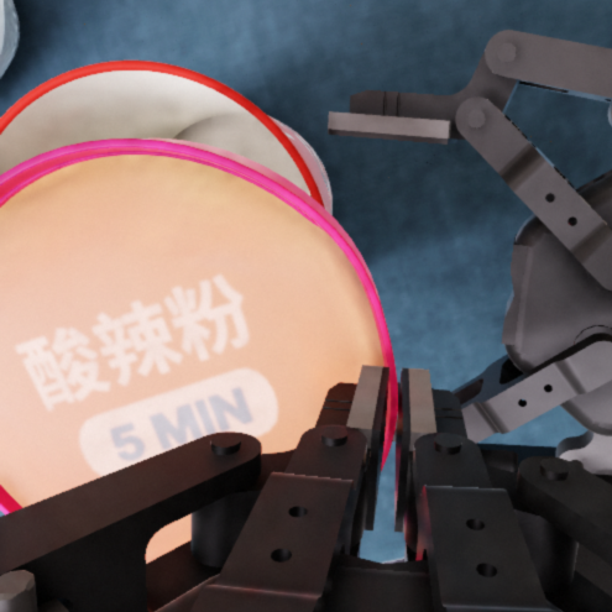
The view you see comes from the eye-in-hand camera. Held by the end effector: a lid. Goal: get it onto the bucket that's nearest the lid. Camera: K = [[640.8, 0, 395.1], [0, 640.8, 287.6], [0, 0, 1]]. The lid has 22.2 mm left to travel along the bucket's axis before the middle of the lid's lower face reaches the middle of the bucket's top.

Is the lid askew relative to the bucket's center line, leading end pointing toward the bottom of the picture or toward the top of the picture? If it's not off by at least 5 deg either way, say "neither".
neither
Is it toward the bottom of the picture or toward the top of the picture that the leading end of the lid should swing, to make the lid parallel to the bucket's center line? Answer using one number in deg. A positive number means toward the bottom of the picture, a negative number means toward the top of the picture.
-1
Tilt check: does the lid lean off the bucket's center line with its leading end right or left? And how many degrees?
0 deg
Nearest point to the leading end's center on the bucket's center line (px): (111, 280)
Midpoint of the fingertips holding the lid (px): (392, 415)
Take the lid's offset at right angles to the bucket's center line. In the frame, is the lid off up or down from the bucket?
down
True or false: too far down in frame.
True
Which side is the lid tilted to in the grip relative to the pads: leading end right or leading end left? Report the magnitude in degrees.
1 deg left
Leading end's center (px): (175, 369)
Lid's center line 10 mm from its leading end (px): (162, 383)
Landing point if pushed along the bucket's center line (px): (201, 341)
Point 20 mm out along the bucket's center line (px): (115, 278)
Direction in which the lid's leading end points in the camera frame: [0.01, -0.24, 0.97]
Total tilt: 2 deg
